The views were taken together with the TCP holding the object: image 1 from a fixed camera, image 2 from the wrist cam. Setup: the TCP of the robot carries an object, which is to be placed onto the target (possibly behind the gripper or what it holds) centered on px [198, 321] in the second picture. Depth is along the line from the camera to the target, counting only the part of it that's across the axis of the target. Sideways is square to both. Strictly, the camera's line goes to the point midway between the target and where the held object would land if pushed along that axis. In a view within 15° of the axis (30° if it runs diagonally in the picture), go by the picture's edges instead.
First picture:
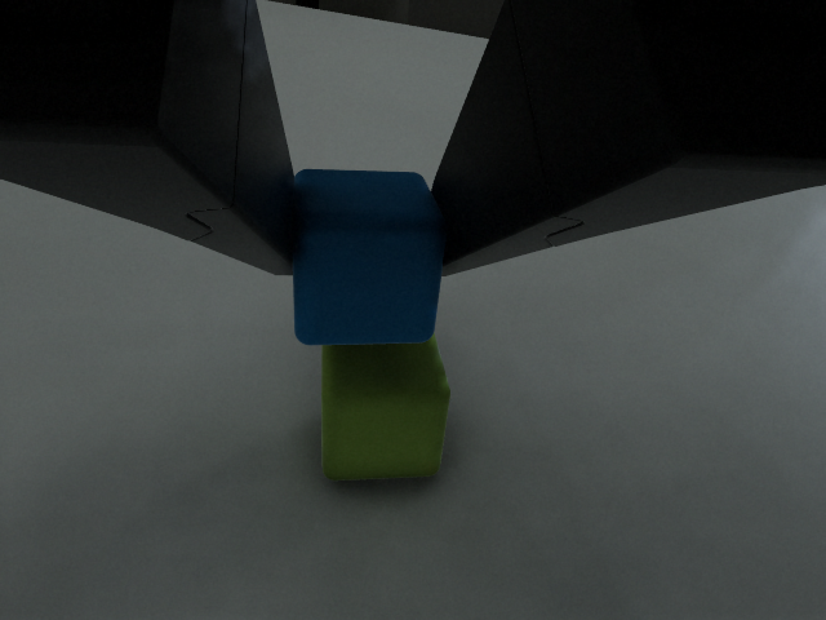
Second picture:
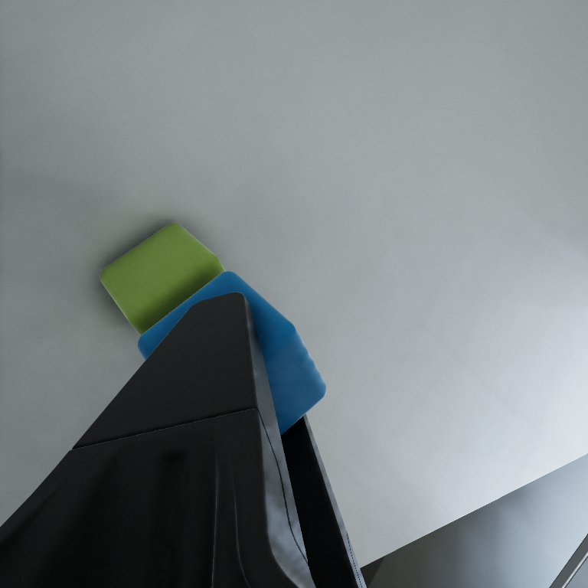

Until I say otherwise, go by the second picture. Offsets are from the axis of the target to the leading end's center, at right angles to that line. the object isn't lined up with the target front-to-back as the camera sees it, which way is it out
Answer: forward, toward the camera

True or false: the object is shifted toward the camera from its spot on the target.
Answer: True

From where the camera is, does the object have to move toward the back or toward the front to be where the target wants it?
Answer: back

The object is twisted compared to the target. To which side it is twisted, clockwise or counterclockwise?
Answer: Counterclockwise

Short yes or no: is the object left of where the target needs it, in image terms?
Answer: Yes

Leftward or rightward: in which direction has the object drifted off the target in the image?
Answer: Leftward

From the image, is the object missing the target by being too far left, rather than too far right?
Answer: Yes
